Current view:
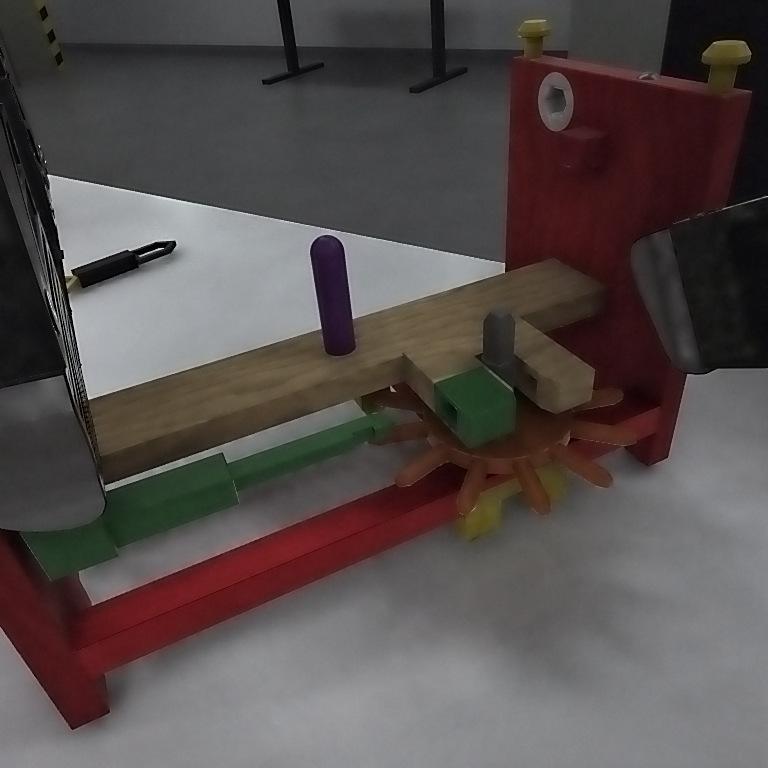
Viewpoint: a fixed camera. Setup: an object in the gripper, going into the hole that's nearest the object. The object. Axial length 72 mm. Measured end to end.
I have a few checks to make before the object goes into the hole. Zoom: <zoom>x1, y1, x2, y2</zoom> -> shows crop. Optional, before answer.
<zoom>230, 300, 500, 570</zoom>
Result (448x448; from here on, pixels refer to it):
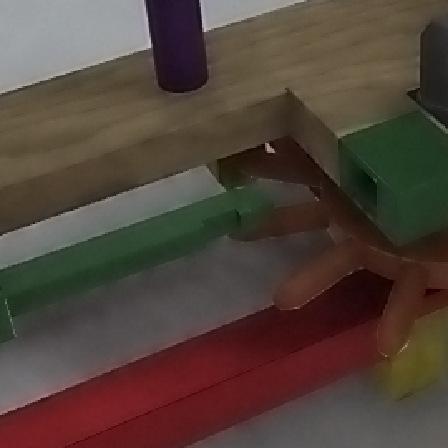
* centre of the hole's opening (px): x=362, y=187
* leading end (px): x=271, y=200
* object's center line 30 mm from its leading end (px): x=51, y=277
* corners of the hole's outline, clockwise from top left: x=350, y=160, x=374, y=184, x=375, y=214, x=351, y=190
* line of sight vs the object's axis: 72°
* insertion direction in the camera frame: [0.89, -0.32, 0.31]
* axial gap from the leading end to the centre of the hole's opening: 13 mm
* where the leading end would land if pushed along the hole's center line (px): x=359, y=166
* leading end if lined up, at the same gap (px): x=276, y=221
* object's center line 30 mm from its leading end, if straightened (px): x=54, y=284

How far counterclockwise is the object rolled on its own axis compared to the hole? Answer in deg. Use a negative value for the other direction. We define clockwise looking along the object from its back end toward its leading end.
-6

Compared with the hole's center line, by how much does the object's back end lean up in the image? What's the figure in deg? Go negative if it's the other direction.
2

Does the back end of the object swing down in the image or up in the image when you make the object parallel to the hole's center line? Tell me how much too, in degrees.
down, 2°

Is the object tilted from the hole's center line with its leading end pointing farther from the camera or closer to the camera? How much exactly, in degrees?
0°

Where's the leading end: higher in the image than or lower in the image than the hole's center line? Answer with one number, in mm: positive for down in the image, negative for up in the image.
-3

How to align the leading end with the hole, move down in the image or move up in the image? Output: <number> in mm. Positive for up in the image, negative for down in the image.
-3

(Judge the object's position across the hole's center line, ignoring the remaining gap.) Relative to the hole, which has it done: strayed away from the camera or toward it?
toward

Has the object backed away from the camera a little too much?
No
